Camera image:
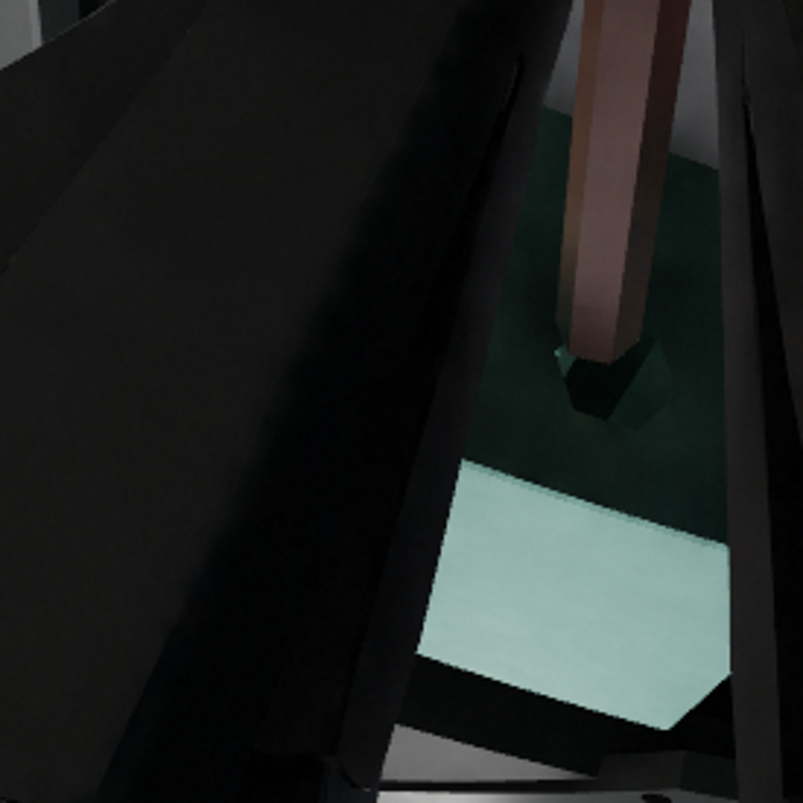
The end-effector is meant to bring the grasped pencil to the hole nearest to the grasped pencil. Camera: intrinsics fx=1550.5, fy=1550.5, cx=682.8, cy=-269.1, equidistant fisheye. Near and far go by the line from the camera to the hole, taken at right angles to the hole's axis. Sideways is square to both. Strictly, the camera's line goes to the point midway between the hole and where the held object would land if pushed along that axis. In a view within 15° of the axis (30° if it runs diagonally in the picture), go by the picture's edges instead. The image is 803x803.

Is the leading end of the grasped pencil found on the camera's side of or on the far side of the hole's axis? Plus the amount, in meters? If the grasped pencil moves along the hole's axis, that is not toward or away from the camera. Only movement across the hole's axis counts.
Far side, 0.0021 m

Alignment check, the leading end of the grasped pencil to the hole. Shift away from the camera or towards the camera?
Towards
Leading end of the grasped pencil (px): (597, 333)
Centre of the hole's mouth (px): (616, 373)
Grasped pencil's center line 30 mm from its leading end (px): (630, 78)
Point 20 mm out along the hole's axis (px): (696, 238)

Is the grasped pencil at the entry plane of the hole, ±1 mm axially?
Yes
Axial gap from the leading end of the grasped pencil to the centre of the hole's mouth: 0.0007 m
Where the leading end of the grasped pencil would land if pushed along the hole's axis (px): (594, 337)
